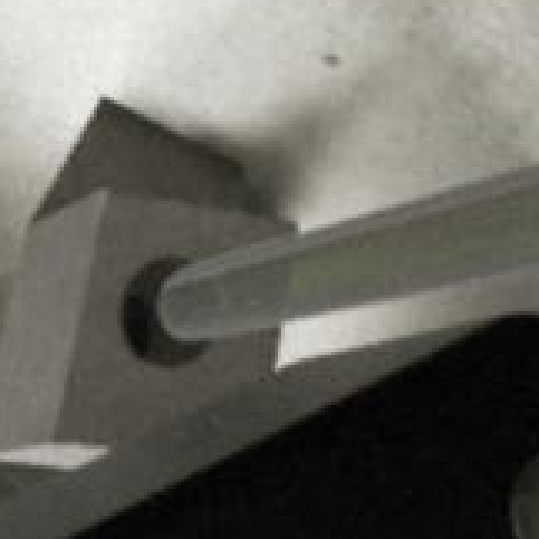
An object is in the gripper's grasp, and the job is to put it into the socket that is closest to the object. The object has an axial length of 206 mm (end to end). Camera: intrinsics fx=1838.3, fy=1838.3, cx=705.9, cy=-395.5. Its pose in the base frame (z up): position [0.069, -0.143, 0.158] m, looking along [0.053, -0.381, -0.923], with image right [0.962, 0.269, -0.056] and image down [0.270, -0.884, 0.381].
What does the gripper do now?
It's lined up and straight, so guide it straight in.
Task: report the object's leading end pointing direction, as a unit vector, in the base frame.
[-0.40, -0.76, -0.51]
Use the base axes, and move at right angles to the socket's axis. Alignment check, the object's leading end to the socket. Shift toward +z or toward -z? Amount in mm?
-z, 1.0 mm
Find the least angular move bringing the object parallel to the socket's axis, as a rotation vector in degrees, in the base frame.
[-1, 0, 0]
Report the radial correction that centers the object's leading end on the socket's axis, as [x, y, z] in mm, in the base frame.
[1.4, -0.1, -1.0]
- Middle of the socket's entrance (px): (171, 311)
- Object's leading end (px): (192, 303)
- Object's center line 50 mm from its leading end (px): (333, 268)
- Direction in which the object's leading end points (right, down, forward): [-0.56, 0.37, 0.74]
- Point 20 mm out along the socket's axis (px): (219, 296)
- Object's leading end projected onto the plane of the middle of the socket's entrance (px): (159, 313)
